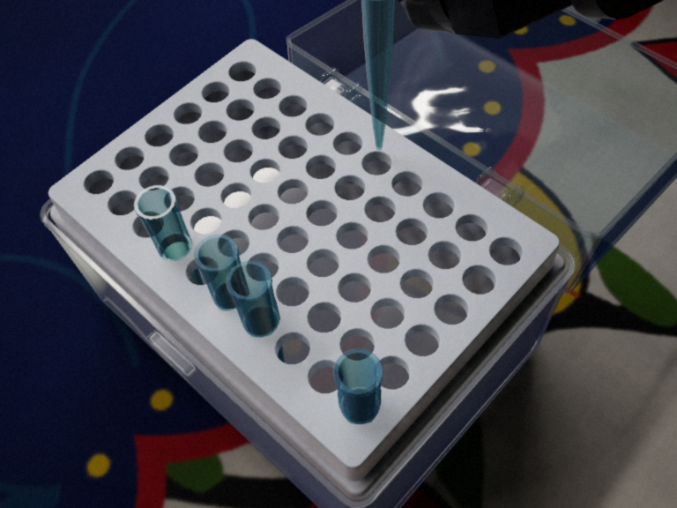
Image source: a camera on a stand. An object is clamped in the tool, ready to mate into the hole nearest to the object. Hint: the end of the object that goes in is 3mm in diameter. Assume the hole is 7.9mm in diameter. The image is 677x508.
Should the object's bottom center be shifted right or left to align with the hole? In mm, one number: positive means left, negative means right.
0.6

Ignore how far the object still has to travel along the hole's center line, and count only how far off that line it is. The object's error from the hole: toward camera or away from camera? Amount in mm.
Away from camera, 3.0 mm.

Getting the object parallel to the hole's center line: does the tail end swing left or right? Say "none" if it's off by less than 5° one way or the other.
none

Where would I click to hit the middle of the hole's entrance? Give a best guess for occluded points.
[377, 163]

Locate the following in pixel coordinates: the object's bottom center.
[379, 148]

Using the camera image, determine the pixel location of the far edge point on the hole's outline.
[376, 151]

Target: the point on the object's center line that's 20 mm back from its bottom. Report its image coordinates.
[378, 95]

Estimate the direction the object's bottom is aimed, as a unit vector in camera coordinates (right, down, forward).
[0.05, 0.52, 0.85]

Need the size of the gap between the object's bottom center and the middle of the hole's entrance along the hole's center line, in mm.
2.3

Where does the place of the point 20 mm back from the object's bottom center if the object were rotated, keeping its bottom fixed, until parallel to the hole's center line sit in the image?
[378, 95]

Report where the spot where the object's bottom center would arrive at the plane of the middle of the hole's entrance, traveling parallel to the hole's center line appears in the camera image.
[379, 154]
